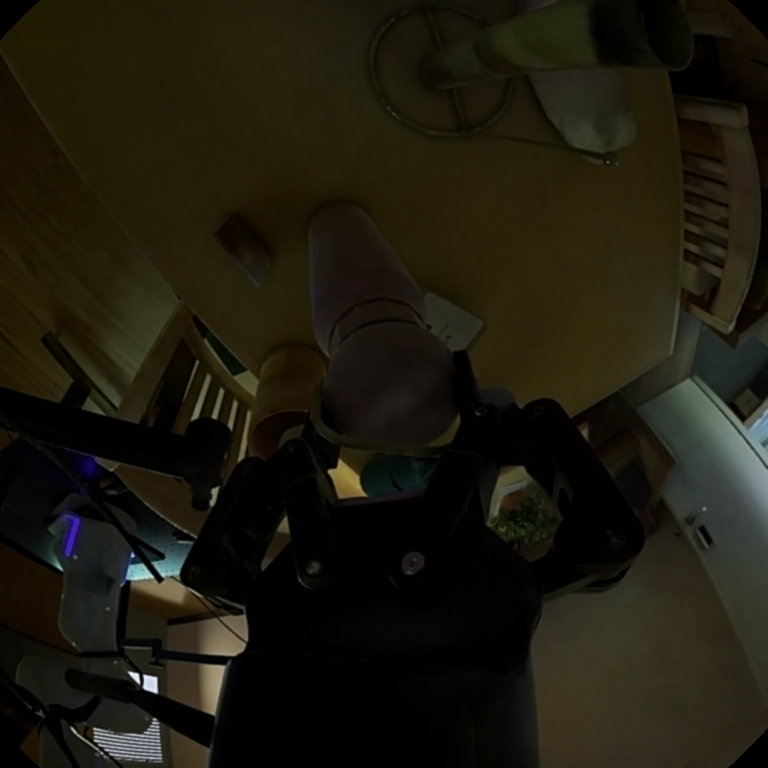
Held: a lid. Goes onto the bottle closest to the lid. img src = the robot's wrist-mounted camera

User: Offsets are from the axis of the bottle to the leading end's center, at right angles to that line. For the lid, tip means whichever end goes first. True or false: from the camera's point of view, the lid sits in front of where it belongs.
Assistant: True
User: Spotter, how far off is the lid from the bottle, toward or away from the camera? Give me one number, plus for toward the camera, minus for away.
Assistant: +4.4 mm
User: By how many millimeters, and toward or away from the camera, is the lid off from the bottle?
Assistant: 4.4 mm toward the camera.
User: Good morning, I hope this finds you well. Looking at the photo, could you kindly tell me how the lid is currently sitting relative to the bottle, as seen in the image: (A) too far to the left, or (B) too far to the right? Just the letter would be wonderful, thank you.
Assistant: B
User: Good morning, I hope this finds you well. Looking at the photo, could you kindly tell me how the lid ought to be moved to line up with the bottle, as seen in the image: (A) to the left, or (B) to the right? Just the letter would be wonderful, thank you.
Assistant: A
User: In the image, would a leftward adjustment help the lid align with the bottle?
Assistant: Yes
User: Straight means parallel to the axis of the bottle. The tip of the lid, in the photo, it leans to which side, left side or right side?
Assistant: right
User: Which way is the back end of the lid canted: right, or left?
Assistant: It's canted left.
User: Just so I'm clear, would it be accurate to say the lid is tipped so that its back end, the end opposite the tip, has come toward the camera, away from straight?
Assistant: Yes
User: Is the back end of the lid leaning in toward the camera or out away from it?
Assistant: toward
